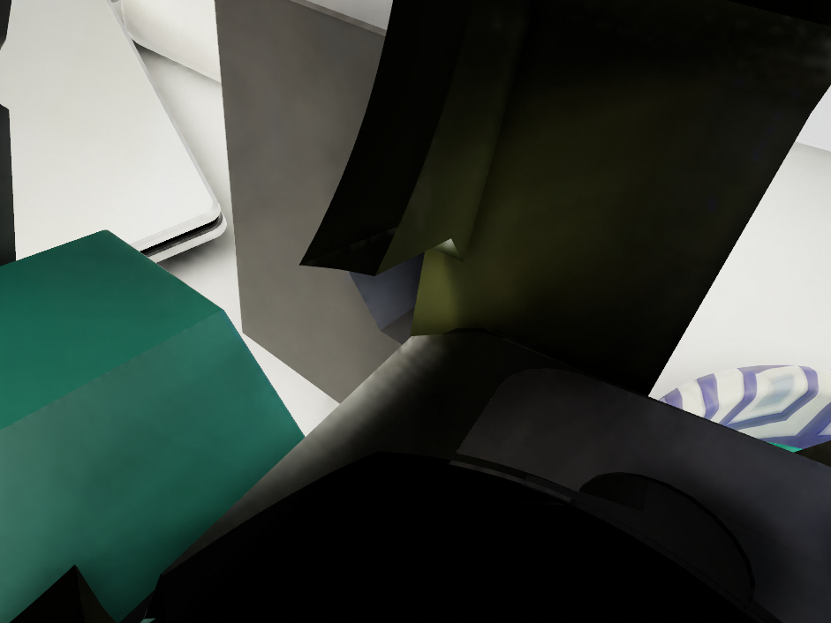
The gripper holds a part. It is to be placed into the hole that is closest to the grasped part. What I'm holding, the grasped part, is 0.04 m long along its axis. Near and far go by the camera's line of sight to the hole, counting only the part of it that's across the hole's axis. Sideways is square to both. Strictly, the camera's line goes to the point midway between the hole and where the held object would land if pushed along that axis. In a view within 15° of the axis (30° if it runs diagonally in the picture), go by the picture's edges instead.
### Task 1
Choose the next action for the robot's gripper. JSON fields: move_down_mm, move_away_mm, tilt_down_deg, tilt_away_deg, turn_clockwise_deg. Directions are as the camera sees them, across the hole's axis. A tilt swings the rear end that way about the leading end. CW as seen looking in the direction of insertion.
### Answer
{"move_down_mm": 1.3, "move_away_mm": 7.8, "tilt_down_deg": -2, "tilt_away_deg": -1, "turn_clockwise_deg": 0}

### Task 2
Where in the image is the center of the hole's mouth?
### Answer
(424, 272)

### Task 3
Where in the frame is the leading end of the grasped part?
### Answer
(195, 406)

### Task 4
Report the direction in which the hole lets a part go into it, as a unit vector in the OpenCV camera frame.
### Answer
[0.56, -0.43, 0.71]

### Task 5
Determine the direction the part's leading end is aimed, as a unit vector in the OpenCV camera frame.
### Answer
[0.55, -0.46, 0.70]

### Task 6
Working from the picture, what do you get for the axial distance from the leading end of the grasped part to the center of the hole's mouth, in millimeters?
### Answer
48 mm

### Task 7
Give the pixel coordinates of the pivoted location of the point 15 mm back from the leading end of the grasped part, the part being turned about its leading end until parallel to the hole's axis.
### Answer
(37, 504)

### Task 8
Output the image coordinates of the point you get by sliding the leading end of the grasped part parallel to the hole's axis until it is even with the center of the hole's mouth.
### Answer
(448, 248)

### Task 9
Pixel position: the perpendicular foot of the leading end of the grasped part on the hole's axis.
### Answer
(182, 428)
